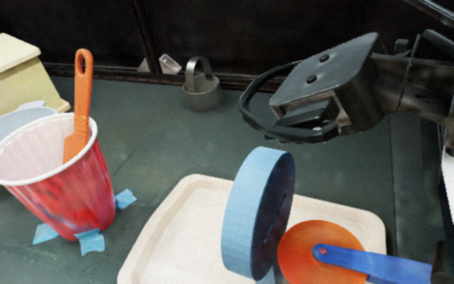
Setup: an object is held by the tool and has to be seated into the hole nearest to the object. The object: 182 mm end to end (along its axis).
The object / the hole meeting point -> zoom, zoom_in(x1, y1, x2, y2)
zoom_in(190, 84, 390, 284)
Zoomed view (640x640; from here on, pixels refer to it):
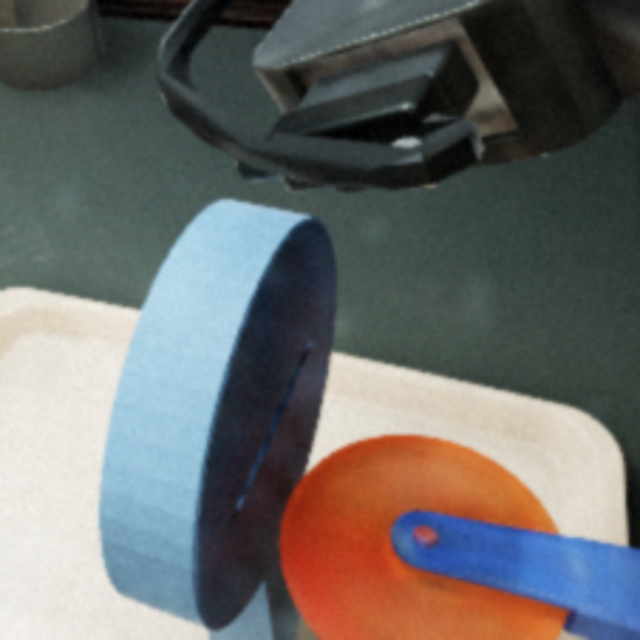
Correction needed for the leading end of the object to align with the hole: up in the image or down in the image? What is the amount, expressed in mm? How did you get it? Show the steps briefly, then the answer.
Leading end at (287, 503), hole at (276, 420)
Gap along the axis ≈ 2.1 mm
Pushed straight in, it lands at (279, 500)
Its miss has a component of 75.8 px down in the image
Scale that way ≈ 4.72 px/mm
Offset = 75.8 / 4.72 = 16.1 mm
=> 16.1 mm up
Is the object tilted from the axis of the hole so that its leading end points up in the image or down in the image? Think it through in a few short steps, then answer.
Leading end at (287, 503)
50 mm back along its center line: (518, 590)
If it were straight, that would be at (521, 577)
The difference has a component of 13.5 px down in the image
At about 5.04 px/mm, that's 13.5 / 5.04 = 2.7 mm
Its tail end leans asin(2.7 / 50) = 3° that way, so its leading end points up in the image
=> up
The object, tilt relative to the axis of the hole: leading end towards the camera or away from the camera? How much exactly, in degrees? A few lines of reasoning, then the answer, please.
If it were straight, the object would be seen about 78° from end-on
It's seen about 81° from end-on
Its tail end leans 81 - 78 = 3° away from the camera, so its leading end points towards the camera
=> 3° towards
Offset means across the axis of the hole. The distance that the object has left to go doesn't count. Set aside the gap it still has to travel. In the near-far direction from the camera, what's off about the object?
It's too far from the camera.
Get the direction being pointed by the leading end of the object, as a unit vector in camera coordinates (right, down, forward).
[-0.89, -0.25, 0.37]
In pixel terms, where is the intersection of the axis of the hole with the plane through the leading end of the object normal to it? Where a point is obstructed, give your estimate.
(285, 422)
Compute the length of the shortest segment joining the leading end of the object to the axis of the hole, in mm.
26.6
